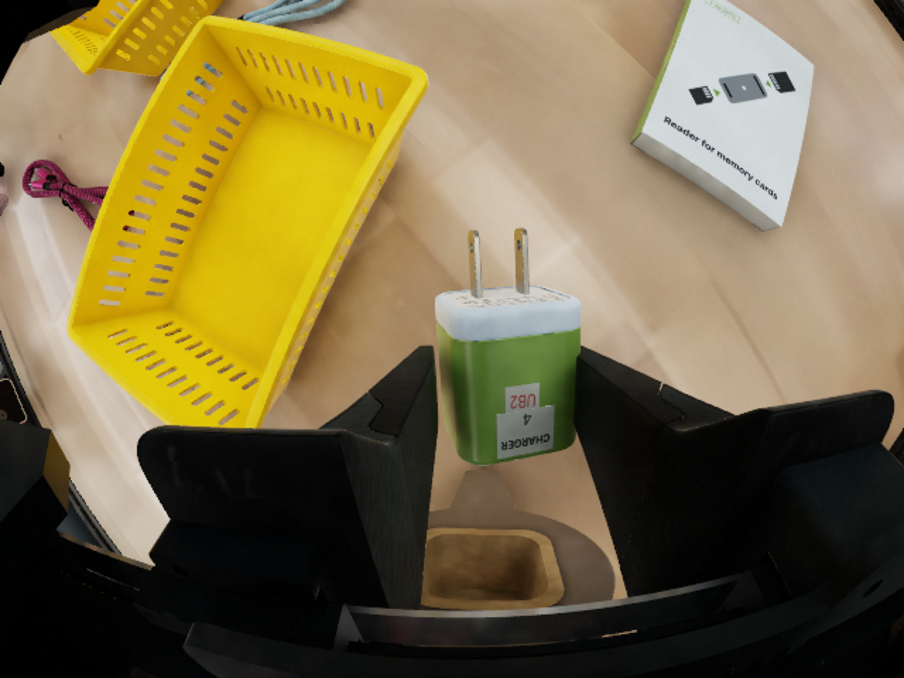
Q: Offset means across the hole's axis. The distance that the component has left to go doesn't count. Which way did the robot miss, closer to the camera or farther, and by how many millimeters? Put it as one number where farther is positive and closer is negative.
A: +10.2 mm
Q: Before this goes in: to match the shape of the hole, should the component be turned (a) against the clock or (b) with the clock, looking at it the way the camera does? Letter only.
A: b
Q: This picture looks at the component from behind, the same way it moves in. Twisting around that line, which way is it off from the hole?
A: Counterclockwise.
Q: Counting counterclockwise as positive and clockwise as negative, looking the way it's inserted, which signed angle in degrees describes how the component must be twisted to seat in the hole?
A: -15.2°
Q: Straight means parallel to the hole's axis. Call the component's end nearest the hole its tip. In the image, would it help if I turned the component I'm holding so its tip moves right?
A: No
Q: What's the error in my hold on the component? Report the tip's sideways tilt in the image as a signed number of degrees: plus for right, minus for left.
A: 3.2°
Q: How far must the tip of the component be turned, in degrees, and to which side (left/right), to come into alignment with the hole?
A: 3.2 degrees, left
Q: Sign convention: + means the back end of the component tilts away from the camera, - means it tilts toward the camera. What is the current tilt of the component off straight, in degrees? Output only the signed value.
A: -11.1
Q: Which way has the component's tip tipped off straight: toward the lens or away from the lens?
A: Away from the lens, by 11.1°.
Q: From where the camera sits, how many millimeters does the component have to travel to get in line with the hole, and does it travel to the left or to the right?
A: 4.5 mm, to the left
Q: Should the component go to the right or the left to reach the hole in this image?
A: The left
